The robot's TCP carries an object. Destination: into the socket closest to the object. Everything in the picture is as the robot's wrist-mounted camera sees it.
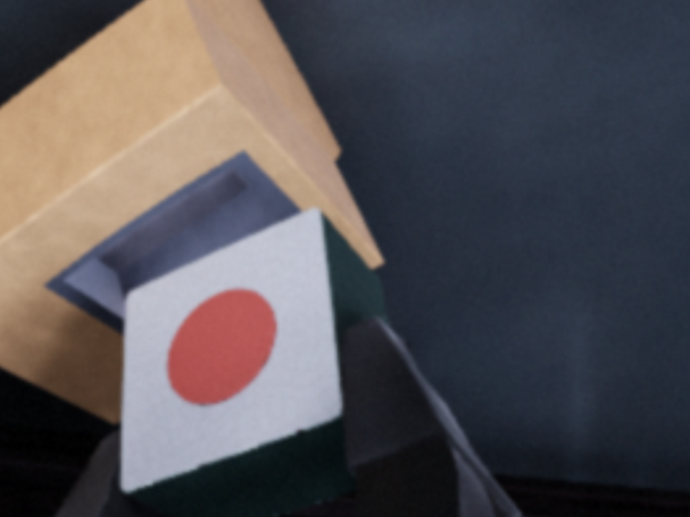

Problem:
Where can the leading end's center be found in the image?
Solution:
(252, 283)

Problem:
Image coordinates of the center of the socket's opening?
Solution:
(177, 250)

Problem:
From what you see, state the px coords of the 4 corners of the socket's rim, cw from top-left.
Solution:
(61, 278), (231, 164), (291, 224), (133, 325)

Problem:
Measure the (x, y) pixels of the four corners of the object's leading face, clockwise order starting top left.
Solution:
(125, 293), (319, 204), (380, 275), (196, 350)

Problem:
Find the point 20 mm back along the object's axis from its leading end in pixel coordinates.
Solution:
(259, 389)

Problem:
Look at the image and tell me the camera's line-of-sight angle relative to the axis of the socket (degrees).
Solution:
51

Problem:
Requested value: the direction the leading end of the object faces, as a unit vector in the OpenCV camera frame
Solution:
[-0.05, -0.85, 0.52]

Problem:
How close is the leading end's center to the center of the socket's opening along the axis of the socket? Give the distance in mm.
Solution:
19.0 mm

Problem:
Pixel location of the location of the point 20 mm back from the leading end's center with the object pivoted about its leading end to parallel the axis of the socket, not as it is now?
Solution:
(292, 385)

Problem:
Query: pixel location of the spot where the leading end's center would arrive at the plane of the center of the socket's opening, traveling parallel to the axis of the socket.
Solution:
(220, 199)

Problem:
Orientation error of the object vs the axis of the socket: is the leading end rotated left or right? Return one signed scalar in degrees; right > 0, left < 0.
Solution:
14

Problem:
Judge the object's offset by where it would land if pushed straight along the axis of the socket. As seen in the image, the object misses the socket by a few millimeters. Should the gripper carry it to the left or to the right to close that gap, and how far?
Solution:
To the left, 10.0 mm

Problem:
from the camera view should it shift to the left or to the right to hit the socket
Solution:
to the left

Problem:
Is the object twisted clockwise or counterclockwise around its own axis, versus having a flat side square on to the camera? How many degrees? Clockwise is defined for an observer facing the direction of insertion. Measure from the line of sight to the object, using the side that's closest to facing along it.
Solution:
30° counterclockwise

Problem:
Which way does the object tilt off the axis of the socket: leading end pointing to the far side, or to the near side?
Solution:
Far side

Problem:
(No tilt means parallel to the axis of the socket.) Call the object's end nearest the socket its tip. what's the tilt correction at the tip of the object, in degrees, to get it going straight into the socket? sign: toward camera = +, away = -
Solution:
+4°

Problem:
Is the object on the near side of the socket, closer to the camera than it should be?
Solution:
Yes

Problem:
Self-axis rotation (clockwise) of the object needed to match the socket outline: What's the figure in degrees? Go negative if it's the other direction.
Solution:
2
